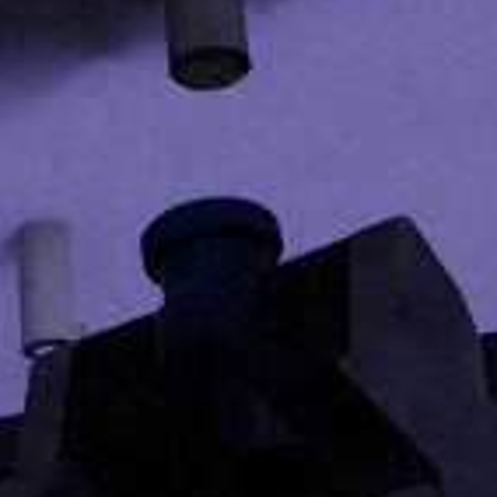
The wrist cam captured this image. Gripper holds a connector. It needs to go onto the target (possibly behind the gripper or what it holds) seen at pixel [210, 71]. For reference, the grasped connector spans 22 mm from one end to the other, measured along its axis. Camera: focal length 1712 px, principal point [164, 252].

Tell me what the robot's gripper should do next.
Swing the connector's tail end 3 degrees left and 7 degrees farther from the camera, pivoting on its leading end. Shift the connector 2 mm right. Then guide it straight on.
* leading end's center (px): [209, 232]
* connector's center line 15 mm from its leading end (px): [229, 369]
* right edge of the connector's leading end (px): [279, 223]
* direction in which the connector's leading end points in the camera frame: [-0.11, -0.86, 0.50]
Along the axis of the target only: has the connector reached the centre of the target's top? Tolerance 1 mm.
no
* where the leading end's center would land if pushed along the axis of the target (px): [194, 73]
